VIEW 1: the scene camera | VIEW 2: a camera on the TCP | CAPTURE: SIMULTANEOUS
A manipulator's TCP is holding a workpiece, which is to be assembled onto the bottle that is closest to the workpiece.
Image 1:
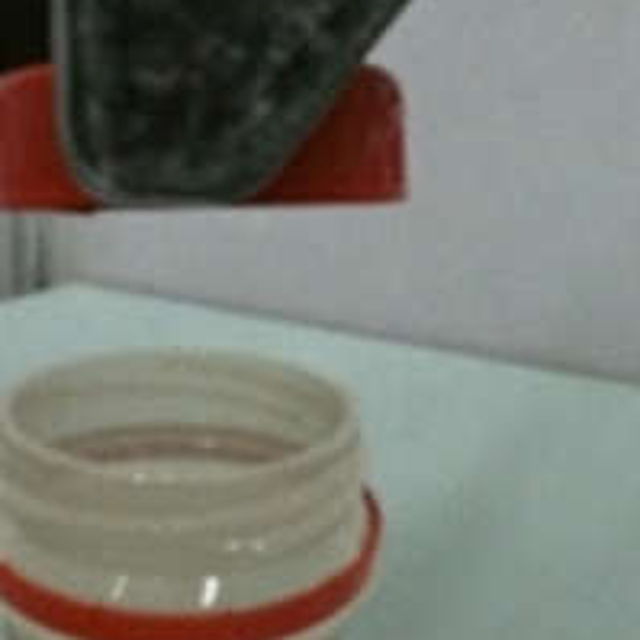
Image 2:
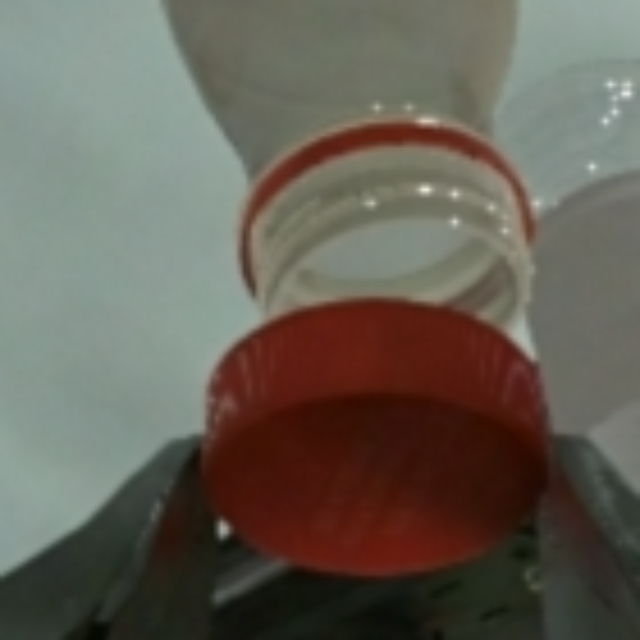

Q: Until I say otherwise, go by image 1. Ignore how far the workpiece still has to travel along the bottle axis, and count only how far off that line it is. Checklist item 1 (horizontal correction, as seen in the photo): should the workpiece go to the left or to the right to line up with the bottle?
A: Left
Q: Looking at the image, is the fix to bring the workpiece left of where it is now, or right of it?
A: The fix is to bring it left.
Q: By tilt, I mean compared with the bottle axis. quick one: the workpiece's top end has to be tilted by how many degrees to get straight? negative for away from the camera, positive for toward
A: +7°
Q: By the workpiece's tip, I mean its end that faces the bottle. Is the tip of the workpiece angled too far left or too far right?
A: Too far right
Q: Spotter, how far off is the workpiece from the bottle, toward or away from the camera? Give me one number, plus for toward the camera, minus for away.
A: -6.3 mm
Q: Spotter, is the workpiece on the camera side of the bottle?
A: No
